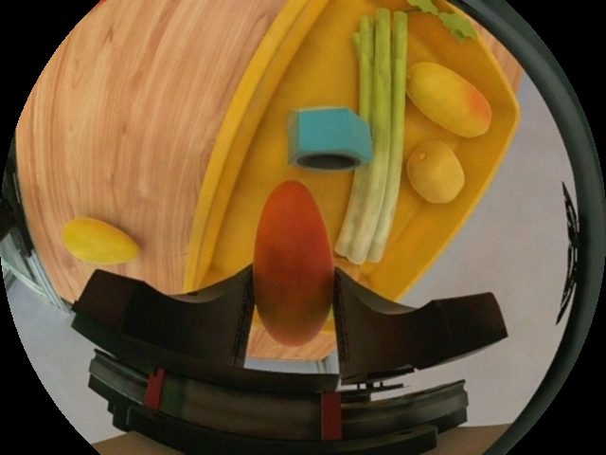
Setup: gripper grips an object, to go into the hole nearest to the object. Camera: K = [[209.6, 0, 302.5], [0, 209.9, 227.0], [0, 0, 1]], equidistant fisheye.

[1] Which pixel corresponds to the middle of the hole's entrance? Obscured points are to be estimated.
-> (329, 162)

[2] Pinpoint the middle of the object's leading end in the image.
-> (291, 179)

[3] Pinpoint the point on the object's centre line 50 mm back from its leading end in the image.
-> (291, 256)

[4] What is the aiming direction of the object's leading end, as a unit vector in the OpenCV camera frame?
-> [-0.01, -1.00, -0.08]

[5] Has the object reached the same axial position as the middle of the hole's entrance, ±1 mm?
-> no

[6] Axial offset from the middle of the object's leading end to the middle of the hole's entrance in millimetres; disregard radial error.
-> 13.2 mm

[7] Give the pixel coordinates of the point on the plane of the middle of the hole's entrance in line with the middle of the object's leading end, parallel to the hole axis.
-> (291, 160)

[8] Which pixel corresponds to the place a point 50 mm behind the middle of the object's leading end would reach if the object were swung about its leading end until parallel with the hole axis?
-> (290, 257)

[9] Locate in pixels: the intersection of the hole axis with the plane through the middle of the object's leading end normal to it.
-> (329, 181)

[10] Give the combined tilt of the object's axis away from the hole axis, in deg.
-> 3°
